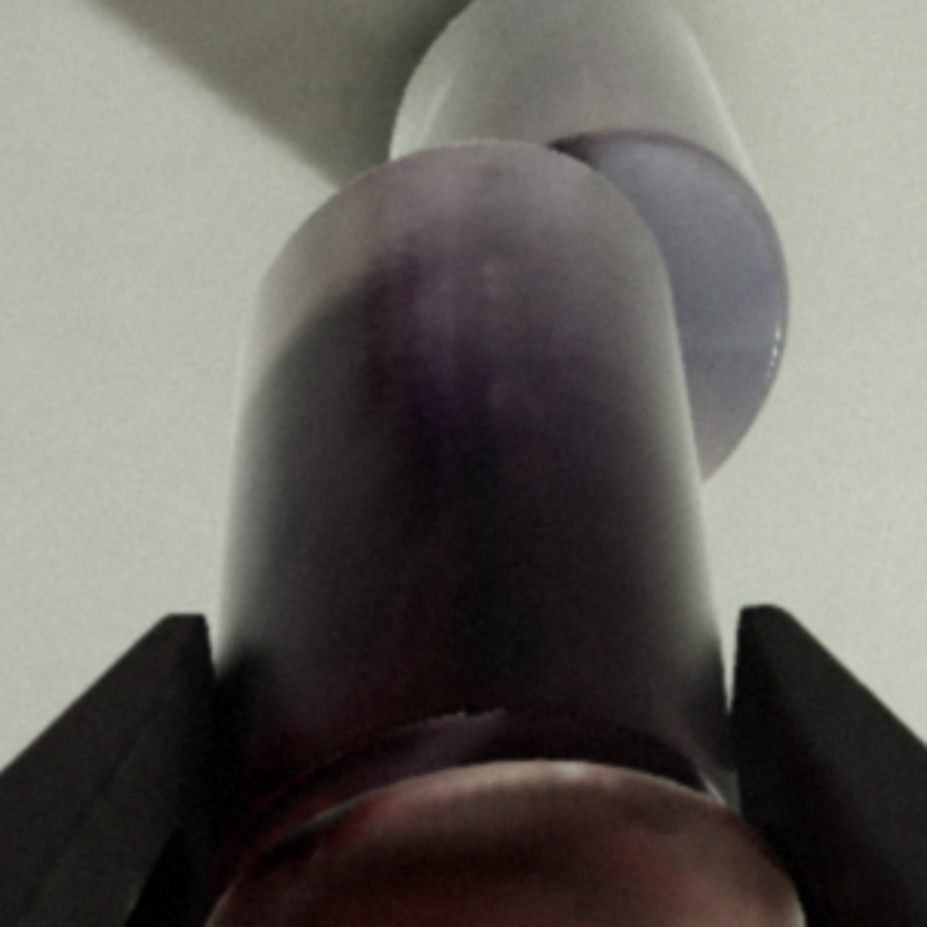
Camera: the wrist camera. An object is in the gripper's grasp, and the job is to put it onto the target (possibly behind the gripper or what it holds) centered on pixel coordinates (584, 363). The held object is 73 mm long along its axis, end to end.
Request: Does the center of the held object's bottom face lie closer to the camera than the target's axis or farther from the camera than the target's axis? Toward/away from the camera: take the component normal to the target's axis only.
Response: Closer
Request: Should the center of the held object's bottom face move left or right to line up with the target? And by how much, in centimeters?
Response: 1.26 cm right
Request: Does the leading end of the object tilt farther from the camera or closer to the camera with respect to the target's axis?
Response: Closer
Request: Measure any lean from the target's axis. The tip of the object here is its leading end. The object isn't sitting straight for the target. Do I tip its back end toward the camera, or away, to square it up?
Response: Toward
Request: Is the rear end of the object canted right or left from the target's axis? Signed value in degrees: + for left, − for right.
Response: 0.7
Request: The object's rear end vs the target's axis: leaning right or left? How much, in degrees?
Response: 0.7° left
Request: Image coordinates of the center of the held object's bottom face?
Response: (453, 365)
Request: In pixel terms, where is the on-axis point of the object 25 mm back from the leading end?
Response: (458, 553)
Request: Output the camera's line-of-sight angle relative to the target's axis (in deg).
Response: 33.4
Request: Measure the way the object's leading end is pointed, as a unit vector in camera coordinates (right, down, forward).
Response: [-0.04, -0.60, 0.80]
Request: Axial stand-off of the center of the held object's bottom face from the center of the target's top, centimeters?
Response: 0.41 cm
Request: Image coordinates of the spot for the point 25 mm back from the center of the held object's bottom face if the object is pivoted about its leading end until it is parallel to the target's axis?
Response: (459, 533)
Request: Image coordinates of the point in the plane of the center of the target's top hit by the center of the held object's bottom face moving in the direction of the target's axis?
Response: (452, 342)
